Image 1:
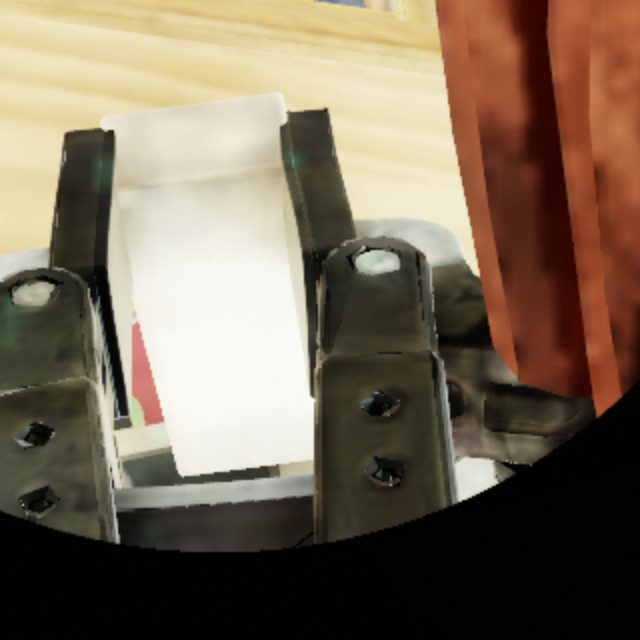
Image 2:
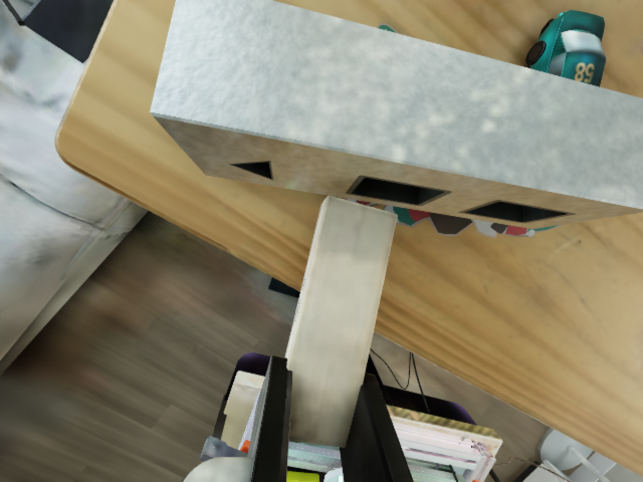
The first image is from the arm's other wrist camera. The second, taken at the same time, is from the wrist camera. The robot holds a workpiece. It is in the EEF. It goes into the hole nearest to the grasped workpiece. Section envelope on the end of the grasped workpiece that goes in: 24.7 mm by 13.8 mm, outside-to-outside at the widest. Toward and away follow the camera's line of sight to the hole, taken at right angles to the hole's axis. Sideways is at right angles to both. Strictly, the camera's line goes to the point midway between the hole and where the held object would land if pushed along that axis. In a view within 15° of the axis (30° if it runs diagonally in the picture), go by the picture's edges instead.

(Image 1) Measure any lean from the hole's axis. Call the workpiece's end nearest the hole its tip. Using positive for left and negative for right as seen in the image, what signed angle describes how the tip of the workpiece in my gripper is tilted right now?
6.4°
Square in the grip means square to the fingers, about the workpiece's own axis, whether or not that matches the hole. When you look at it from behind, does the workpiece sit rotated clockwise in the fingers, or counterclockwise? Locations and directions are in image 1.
counterclockwise
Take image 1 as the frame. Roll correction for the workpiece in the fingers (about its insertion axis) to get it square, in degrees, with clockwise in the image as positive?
1.6°
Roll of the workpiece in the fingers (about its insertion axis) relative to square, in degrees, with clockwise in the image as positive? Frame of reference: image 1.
-1.6°
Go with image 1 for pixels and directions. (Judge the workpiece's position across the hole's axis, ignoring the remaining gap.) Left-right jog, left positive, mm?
11.9 mm
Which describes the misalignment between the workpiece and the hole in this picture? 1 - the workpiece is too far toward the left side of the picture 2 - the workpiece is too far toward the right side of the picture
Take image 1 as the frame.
2
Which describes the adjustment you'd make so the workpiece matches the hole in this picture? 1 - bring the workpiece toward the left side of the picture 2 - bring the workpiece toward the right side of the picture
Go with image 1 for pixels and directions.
1
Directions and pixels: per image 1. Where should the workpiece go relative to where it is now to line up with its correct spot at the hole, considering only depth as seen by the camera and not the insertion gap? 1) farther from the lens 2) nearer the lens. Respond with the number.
2
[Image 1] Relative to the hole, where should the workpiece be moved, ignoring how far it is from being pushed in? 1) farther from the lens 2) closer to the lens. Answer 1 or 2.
2
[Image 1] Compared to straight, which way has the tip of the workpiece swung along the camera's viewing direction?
Toward the camera
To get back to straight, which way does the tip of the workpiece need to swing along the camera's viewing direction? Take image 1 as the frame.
Away from the camera
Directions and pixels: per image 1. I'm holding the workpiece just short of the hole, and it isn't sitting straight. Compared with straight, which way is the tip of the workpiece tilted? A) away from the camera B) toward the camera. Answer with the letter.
B
